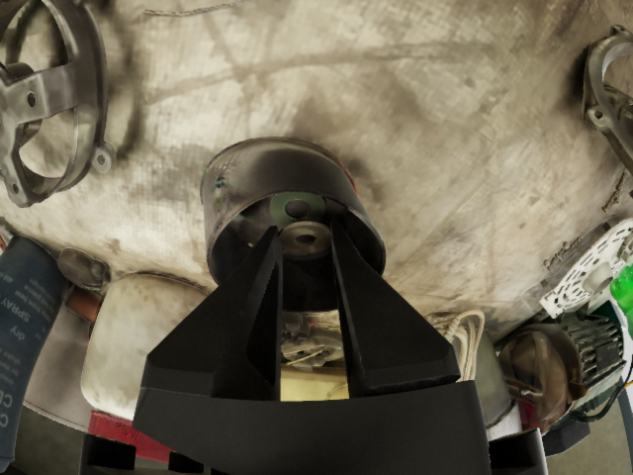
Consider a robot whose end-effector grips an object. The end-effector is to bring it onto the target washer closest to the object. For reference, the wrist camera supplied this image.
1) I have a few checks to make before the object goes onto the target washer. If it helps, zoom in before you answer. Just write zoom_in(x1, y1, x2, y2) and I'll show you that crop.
zoom_in(250, 140, 370, 260)
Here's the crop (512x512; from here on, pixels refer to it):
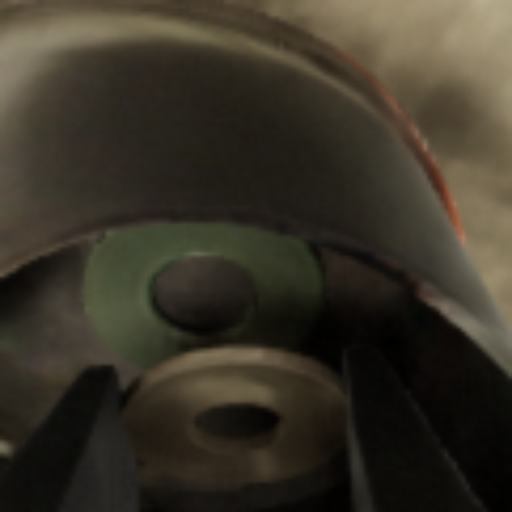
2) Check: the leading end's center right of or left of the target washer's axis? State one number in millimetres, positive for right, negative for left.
3.2
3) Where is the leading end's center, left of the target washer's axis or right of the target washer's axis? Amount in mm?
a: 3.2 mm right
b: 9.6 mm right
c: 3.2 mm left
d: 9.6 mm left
a
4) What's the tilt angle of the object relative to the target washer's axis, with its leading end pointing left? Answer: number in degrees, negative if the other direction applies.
1
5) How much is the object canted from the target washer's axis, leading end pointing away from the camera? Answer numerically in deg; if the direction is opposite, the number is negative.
-11
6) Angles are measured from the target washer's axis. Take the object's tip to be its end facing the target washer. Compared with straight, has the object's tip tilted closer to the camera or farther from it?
Closer to the camera.
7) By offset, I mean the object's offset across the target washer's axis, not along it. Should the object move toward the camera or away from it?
toward
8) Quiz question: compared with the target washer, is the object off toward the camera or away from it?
Away from it
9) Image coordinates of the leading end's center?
(236, 412)
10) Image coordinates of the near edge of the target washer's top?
(204, 197)
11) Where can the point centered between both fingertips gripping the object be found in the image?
(235, 400)
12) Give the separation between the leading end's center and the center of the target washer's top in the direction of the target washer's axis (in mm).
14.9
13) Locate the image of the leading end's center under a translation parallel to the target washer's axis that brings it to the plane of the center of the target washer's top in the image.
(235, 313)
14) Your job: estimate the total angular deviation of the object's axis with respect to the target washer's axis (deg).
11
